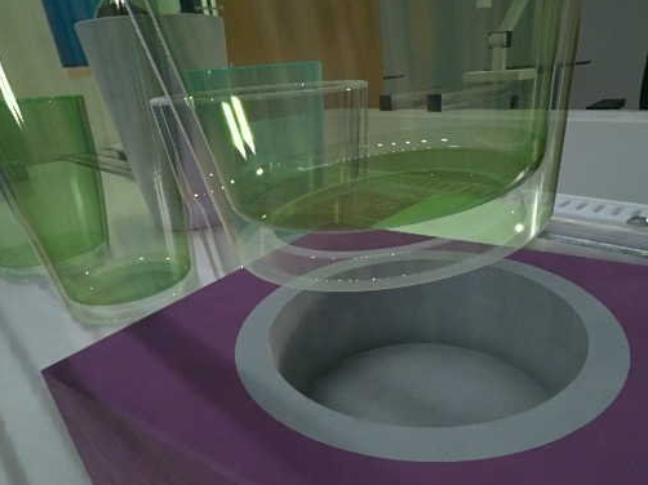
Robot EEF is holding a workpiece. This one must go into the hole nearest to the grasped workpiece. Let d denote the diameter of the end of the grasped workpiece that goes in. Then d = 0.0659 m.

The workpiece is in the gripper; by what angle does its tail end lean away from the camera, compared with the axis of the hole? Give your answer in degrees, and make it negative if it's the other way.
-2

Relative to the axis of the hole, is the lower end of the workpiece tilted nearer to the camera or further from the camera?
Further

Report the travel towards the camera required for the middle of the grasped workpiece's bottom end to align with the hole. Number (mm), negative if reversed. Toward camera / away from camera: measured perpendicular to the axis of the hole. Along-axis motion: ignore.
-1

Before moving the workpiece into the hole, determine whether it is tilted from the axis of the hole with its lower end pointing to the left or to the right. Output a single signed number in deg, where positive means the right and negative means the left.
5

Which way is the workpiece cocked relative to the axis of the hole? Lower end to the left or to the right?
Right

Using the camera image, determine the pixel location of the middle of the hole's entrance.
(420, 318)

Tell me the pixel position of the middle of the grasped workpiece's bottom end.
(388, 220)

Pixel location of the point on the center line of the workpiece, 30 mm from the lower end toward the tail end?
(365, 53)

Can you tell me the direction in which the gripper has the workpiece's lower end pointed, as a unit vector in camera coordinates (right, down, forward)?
[0.16, 0.88, 0.45]

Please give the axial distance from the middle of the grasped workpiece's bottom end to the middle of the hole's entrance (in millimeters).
23 mm

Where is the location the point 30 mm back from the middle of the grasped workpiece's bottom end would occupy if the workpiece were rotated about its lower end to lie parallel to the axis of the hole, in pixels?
(381, 51)

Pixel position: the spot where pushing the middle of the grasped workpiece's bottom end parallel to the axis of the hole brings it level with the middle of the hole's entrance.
(393, 321)
